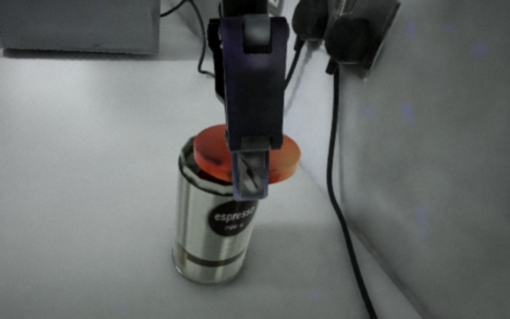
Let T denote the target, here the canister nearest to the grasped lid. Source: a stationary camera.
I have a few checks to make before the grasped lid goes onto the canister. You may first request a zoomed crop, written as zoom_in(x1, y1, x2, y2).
zoom_in(130, 60, 370, 300)
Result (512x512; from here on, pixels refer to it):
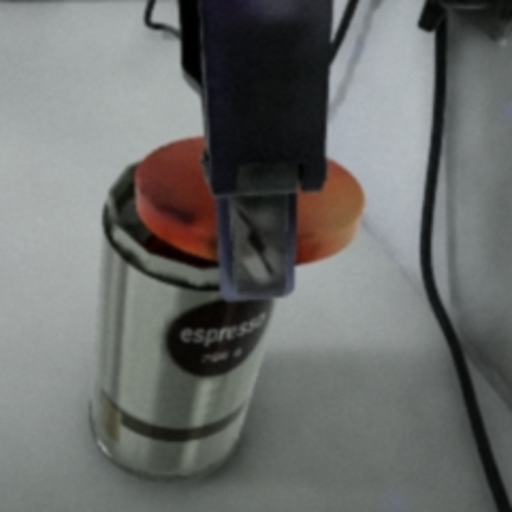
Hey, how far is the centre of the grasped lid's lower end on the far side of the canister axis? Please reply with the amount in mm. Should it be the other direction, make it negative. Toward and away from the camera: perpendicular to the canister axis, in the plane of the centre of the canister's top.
-12.1
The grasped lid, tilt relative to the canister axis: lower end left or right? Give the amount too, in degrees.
right, 5°
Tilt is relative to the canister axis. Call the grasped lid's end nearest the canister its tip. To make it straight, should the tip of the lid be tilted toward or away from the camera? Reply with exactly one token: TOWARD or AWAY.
AWAY
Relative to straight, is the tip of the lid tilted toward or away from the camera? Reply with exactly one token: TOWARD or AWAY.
TOWARD
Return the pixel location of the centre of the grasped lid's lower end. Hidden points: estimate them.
(248, 205)
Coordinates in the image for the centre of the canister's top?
(205, 203)
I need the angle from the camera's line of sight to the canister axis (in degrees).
52°
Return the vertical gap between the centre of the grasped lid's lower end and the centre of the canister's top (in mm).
12.2 mm
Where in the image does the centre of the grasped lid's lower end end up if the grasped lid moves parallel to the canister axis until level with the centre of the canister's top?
(242, 232)
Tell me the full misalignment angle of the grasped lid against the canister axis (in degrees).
11°
